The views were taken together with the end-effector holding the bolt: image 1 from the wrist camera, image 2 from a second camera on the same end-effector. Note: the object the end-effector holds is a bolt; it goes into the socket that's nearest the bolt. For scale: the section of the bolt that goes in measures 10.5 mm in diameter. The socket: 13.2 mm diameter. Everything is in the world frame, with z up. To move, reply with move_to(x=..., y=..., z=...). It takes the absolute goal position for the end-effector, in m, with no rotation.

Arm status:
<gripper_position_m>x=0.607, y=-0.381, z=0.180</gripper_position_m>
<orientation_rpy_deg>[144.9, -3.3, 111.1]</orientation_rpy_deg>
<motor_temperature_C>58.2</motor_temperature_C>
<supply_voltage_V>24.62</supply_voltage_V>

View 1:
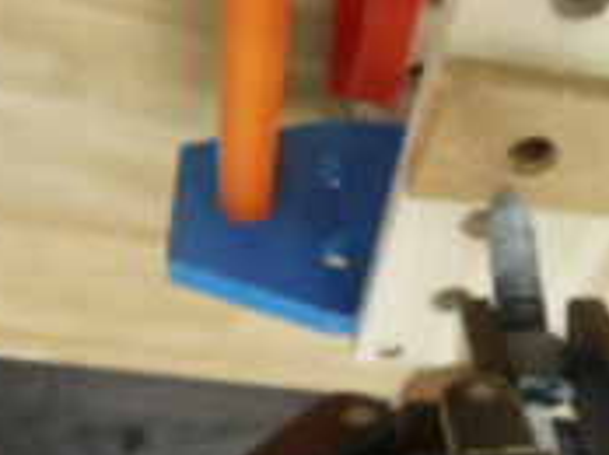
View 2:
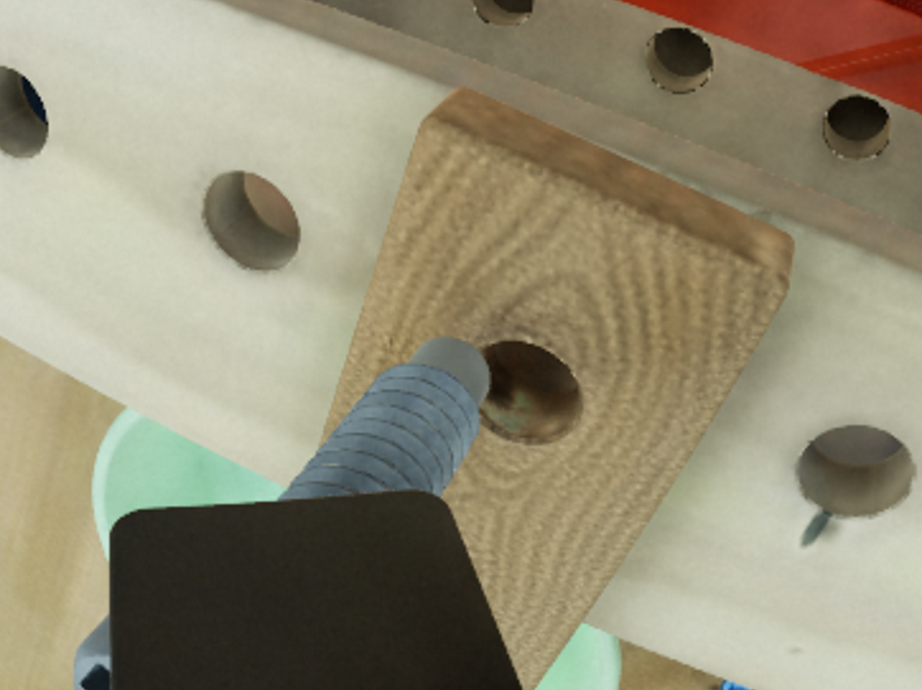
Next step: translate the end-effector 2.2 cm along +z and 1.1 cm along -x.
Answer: move_to(x=0.596, y=-0.381, z=0.202)
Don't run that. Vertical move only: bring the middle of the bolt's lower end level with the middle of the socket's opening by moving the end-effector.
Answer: move_to(x=0.607, y=-0.381, z=0.172)
